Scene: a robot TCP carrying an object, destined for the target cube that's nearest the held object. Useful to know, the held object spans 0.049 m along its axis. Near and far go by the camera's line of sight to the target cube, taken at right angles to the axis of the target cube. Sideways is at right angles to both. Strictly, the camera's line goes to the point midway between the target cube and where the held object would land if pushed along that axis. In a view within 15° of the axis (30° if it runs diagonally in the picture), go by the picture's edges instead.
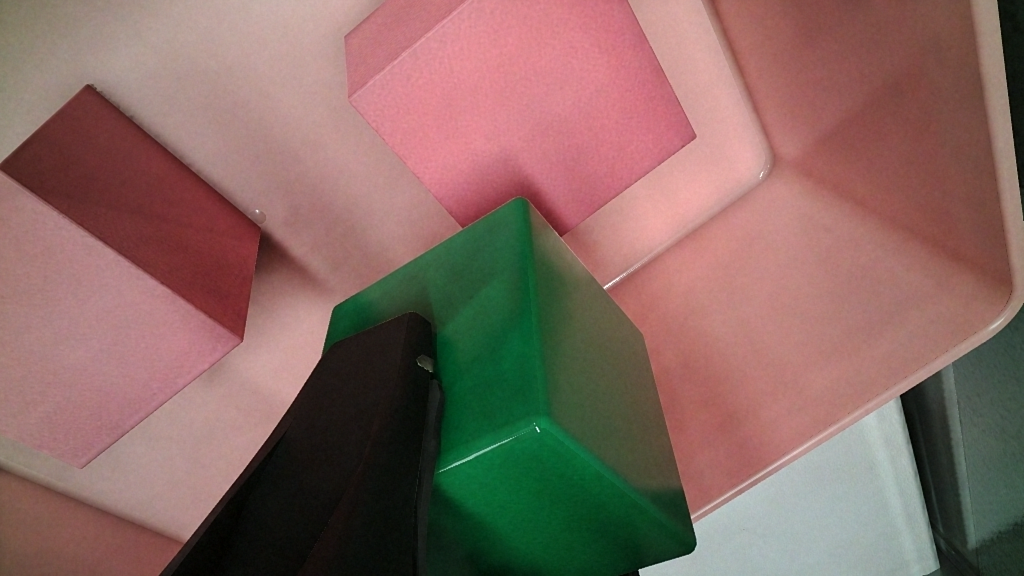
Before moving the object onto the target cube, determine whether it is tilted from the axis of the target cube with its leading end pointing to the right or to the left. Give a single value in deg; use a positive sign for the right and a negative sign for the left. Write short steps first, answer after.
Leading end at [493, 319]
30 mm back along its center line: [496, 441]
If it were straight, that would be at [531, 419]
The difference has a component of 42.8 px to the left
At about 5.57 px/mm, that's 42.8 / 5.57 = 7.7 mm
Its rear end leans asin(7.7 / 30) = 15° that way, so its leading end points to the right
So: 15
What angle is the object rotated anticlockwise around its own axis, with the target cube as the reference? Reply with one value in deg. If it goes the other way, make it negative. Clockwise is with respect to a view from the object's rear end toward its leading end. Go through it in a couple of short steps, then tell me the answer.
Across its leading end, its midline runs from [408, 363] to [590, 268]
Matched to the target cube, that would run from [406, 361] to [592, 271]
So it's rolled about 2° anticlockwise
So: 2
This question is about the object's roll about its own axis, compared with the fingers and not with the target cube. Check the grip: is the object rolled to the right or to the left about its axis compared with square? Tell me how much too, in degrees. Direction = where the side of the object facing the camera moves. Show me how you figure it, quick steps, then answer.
Across its leading end, its midline runs from [408, 363] to [590, 268]
Square in the fingers, that would run from [406, 362] to [591, 270]
So it's rolled about 1° to the left
So: 1° left
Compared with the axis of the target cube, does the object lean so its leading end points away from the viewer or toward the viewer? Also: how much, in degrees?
4° toward
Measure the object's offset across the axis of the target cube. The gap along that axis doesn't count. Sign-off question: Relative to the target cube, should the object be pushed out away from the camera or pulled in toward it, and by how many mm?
In toward the camera, 22.0 mm
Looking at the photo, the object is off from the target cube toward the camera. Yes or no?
No
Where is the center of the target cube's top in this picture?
[538, 121]
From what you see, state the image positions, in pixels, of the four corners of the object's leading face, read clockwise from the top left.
[329, 305], [521, 188], [645, 332], [473, 411]
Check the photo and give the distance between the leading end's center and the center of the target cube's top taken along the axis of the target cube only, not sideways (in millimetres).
27.1
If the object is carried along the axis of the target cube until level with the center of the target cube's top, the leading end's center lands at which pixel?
[468, 255]
